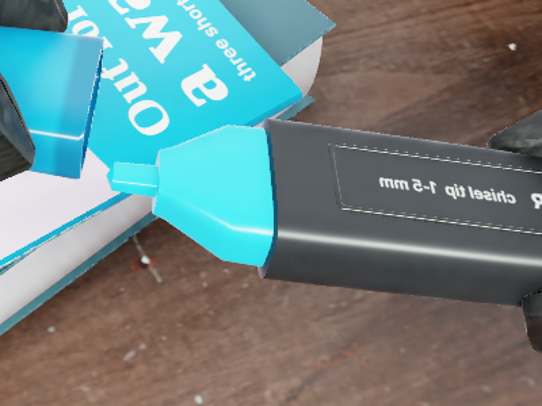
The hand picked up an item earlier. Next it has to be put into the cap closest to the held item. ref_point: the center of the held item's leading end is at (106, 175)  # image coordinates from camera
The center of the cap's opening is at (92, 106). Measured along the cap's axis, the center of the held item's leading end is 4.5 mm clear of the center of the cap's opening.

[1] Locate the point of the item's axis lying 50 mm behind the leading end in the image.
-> (411, 213)

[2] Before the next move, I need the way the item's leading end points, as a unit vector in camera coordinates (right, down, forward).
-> [-0.99, -0.13, -0.07]

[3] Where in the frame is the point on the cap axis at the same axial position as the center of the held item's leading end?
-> (118, 110)

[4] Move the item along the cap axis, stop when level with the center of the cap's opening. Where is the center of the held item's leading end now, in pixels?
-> (77, 171)

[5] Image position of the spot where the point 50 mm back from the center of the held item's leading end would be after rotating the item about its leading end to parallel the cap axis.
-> (420, 221)

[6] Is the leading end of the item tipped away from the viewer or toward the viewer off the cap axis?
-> toward

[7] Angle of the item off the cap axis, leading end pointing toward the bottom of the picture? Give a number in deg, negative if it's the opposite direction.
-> 1

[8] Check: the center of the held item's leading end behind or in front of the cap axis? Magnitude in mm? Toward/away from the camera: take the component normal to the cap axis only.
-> Hard to tell from this view: probably between 15 mm in front and 0 mm. I'd look again from closer, or from another side.

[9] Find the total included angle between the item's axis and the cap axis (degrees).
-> 6°
